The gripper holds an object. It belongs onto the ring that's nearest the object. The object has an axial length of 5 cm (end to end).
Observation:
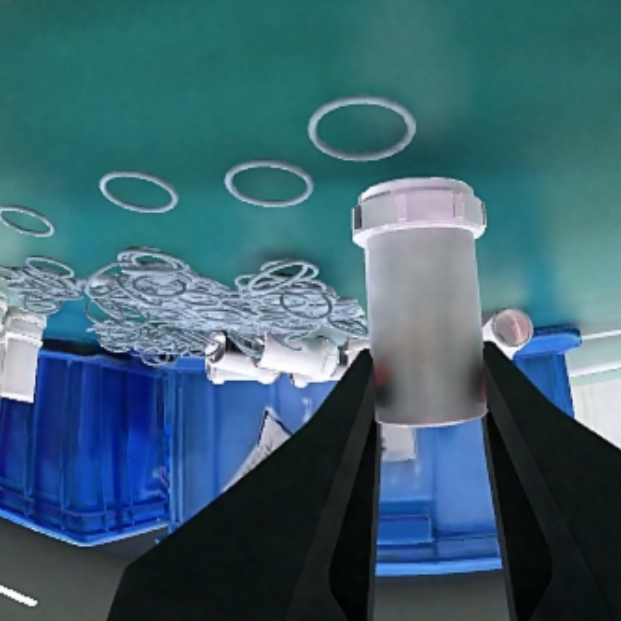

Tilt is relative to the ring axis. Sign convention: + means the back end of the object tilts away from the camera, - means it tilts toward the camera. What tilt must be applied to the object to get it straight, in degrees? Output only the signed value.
-11

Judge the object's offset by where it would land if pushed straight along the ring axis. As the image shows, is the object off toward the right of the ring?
Yes

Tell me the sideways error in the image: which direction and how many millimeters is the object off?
Right, 11.5 mm

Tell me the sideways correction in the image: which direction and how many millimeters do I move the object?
Left, 11.5 mm

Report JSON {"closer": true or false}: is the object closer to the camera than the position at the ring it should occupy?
{"closer": false}
